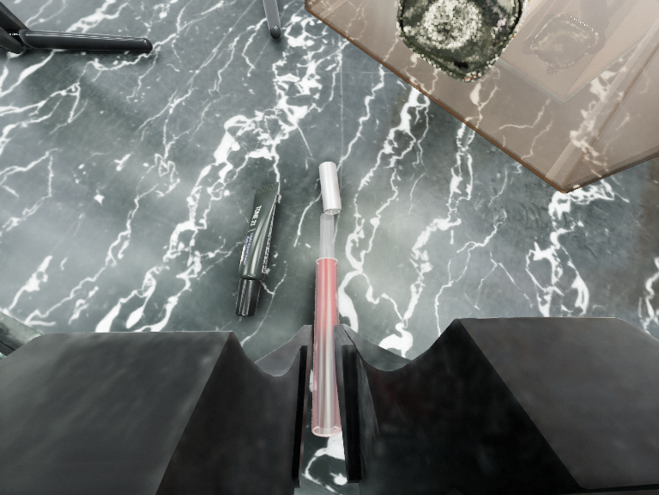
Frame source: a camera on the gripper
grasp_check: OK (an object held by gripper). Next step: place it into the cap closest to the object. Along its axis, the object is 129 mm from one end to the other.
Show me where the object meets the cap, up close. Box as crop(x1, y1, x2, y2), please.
crop(280, 190, 380, 290)
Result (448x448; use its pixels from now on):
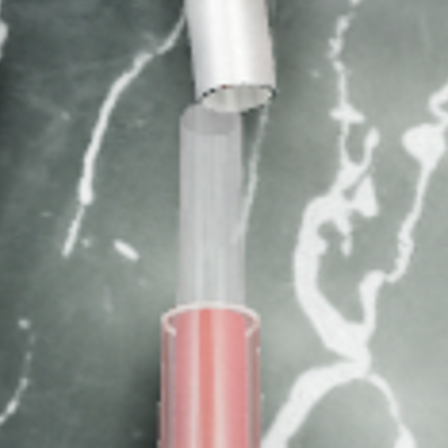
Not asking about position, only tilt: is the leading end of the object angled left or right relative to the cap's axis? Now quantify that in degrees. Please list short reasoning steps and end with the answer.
Leading end at [211, 119]
50 mm back along its center line: [210, 404]
If it were straight, that would be at [244, 415]
The difference has a component of 30.1 px left
At about 6.45 px/mm, that's 30.1 / 6.45 = 4.7 mm
Its tail end leans asin(4.7 / 50) = 5° that way, so its leading end points right
Answer: 5 degrees right
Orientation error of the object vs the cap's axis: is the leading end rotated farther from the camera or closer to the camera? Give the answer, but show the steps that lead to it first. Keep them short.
If it were straight, the object would be seen about 70° from end-on
It's seen about 56° from end-on
Its tail end leans 70 - 56 = 14° closer to the camera, so its leading end points farther from the camera
Answer: farther
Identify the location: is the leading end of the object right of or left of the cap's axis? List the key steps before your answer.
Leading end at [211, 119], cap at [237, 98]
Gap along the axis ≈ 4.0 mm
Pushed straight in, it lands at [209, 97]
Its miss has a component of 27.8 px left
Scale that way ≈ 5.77 px/mm
Offset = 27.8 / 5.77 = 4.8 mm
Answer: left
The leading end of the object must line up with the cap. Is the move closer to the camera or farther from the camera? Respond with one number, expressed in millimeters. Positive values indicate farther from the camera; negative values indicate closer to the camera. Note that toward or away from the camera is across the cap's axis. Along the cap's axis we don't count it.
1.9
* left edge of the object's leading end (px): [180, 120]
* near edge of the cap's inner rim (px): [236, 85]
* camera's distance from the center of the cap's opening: 16.8 cm
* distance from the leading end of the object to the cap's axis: 5.2 mm
